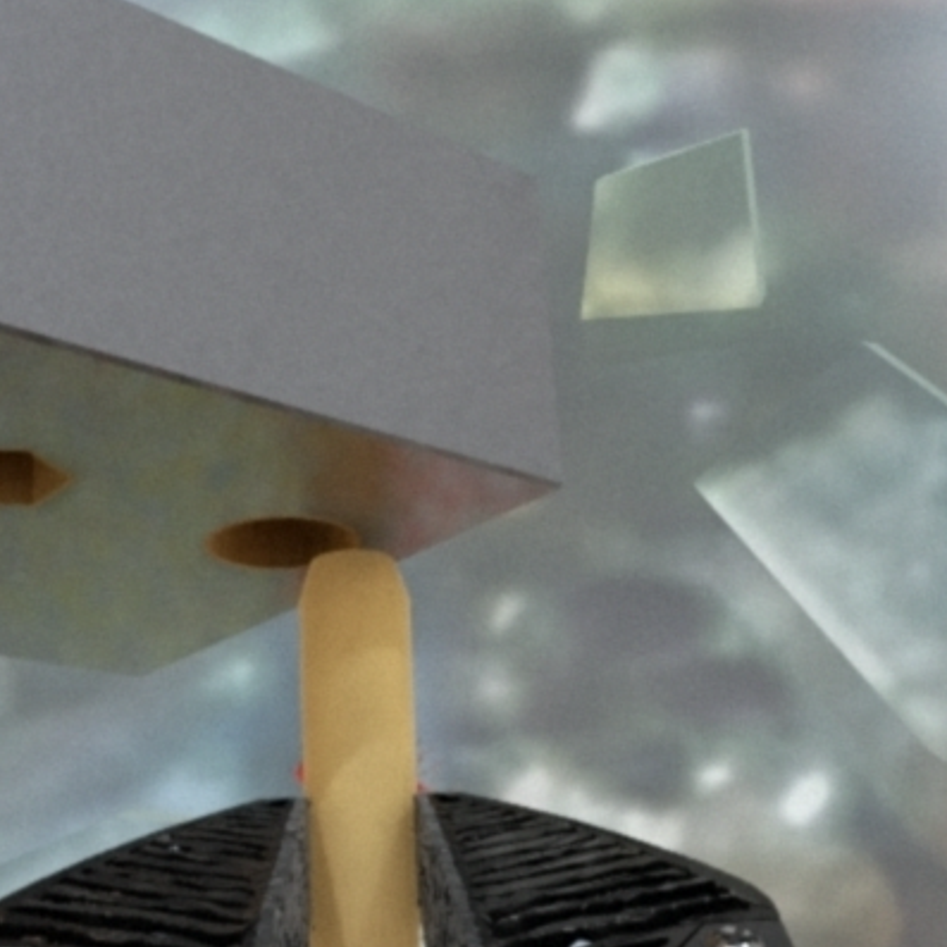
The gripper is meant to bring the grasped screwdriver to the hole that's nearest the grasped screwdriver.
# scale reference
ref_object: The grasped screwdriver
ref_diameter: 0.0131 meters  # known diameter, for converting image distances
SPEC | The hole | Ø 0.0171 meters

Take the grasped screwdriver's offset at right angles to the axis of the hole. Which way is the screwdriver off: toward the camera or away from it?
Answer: Away from the camera, 2.3 mm.
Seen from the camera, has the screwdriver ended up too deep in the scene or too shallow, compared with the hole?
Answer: Too deep
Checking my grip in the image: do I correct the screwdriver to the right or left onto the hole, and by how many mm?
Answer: Left, 8.3 mm
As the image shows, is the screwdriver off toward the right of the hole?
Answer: Yes
